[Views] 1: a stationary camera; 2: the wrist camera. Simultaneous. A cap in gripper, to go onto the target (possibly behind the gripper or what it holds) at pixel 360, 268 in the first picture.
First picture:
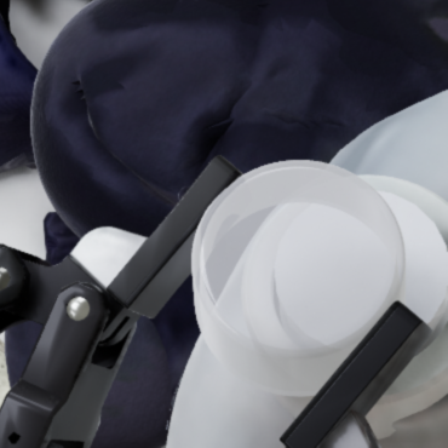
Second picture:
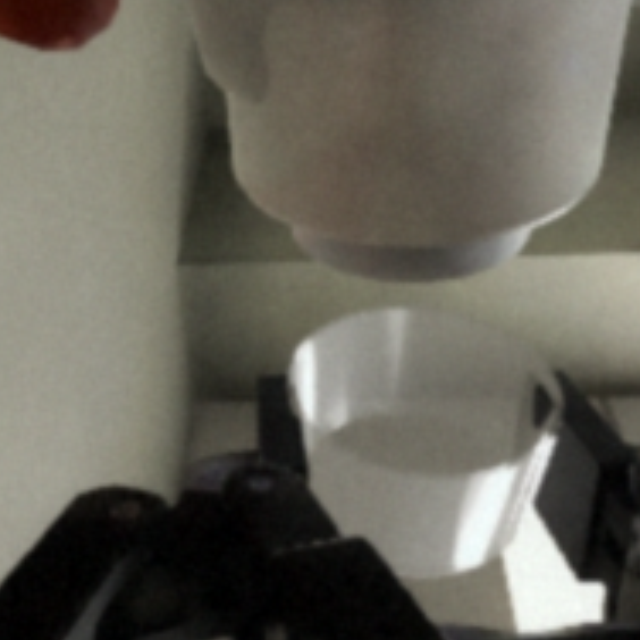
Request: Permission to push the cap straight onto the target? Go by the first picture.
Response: Not yet. Swing the cap's tail end 3° left, pivoting on its leading end. Move the cap 14.6 mm right and 11.1 mm farther from the camera. Then slide it straight on.

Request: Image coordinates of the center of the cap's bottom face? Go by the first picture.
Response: (299, 295)

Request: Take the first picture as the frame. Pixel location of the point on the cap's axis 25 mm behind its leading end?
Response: (297, 257)

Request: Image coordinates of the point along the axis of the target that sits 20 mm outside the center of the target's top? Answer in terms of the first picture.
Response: (356, 237)

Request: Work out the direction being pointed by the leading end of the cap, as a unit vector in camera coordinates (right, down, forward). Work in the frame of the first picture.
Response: [0.14, 0.36, 0.92]

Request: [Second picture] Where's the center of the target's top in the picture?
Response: (408, 221)

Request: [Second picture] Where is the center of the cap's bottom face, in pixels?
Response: (423, 382)

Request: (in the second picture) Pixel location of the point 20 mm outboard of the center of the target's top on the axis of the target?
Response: (404, 319)

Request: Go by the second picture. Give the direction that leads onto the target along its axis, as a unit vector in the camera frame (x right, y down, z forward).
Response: [-0.06, -0.77, -0.63]

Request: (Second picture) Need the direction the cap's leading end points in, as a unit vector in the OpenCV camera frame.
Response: [0.00, -0.76, -0.65]

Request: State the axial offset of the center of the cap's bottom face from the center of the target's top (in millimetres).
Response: 20.6 mm

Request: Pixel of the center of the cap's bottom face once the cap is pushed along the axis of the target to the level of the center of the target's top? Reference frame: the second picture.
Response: (430, 277)

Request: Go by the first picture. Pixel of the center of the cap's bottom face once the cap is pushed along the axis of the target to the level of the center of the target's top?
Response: (306, 325)

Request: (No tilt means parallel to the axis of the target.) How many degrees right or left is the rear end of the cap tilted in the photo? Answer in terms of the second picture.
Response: 4° left.

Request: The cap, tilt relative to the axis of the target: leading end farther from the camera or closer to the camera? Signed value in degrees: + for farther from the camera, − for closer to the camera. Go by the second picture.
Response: -1

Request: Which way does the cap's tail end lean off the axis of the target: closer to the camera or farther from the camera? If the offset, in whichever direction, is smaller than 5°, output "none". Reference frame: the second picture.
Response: none

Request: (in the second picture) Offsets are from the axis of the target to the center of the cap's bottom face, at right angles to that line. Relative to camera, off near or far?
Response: Near

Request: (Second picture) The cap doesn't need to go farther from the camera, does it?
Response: Yes, it does.
